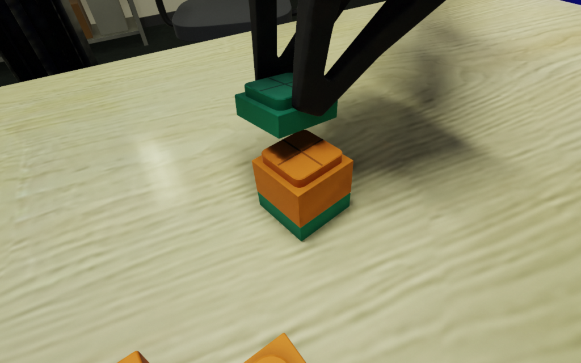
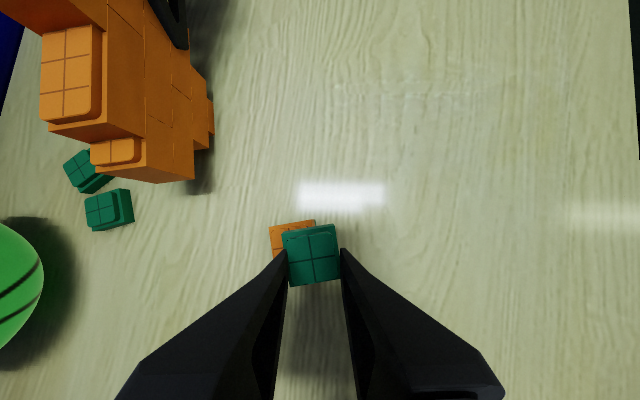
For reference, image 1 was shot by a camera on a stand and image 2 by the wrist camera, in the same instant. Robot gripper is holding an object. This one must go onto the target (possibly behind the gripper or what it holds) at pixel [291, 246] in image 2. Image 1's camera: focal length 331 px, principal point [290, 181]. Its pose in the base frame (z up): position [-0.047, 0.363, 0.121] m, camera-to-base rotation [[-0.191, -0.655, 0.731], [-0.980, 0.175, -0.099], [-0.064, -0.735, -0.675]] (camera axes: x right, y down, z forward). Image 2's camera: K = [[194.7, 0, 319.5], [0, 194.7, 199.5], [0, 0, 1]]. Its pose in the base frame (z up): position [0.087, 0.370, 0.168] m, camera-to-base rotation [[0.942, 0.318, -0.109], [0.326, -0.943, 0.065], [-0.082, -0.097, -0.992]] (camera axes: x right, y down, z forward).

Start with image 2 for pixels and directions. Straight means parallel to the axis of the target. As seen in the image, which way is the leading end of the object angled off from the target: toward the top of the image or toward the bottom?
top

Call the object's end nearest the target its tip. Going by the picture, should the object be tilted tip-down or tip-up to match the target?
tip-down

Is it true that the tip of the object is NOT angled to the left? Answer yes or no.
no

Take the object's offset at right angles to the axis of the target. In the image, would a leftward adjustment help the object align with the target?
Yes

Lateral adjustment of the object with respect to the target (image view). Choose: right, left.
Left

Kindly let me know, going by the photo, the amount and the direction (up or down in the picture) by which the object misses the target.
Down, 2.0 mm

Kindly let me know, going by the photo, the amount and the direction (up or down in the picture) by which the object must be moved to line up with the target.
Up, 2.0 mm

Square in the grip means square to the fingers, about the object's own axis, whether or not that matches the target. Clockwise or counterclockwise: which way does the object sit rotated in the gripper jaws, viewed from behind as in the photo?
Counterclockwise

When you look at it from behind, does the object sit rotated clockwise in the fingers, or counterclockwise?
counterclockwise
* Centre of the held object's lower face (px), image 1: [286, 116]
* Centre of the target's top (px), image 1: [301, 151]
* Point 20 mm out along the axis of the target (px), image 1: [299, 110]
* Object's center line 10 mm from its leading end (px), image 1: [285, 94]
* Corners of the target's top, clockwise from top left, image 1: [257, 151], [303, 126], [346, 151], [298, 181]
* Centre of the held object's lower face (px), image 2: [312, 252]
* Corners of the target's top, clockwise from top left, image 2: [269, 230], [307, 223], [314, 263], [275, 269]
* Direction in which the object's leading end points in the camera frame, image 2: [-0.03, -0.01, 1.00]
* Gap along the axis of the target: 9.0 mm
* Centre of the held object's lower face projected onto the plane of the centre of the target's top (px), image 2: [314, 249]
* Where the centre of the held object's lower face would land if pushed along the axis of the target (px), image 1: [287, 133]

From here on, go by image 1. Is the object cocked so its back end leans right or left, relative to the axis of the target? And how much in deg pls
Right, 3°

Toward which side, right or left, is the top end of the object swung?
right
